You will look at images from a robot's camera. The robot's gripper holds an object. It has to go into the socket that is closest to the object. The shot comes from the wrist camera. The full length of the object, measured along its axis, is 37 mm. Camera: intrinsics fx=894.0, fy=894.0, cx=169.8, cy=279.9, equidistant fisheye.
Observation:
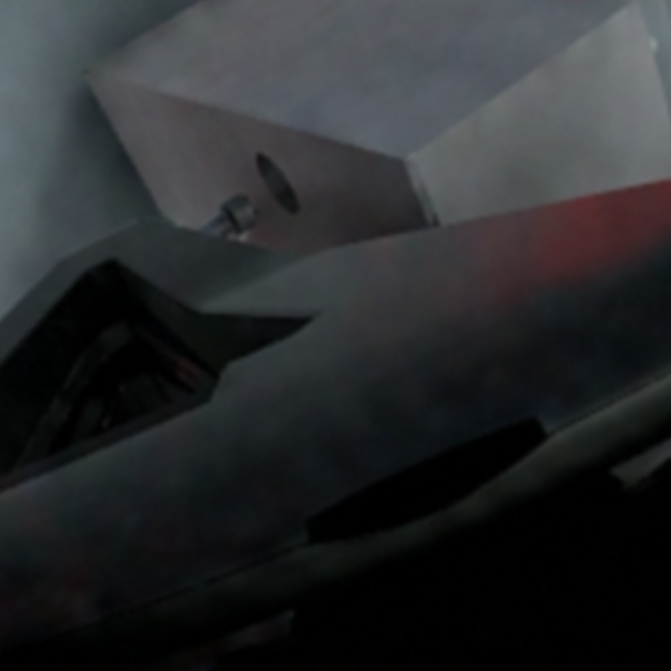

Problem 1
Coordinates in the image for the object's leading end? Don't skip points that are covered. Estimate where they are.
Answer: (250, 207)
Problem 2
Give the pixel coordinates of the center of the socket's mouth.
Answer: (277, 184)
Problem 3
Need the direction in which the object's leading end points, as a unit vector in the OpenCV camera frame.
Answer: [0.83, -0.54, 0.13]
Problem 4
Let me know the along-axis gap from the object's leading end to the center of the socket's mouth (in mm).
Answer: 1.7 mm
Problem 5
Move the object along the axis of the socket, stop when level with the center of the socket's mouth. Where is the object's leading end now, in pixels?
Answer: (262, 199)
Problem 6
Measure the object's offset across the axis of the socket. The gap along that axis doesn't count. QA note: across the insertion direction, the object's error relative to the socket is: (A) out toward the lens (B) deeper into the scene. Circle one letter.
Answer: B
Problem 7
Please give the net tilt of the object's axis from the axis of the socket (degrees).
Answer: 1°
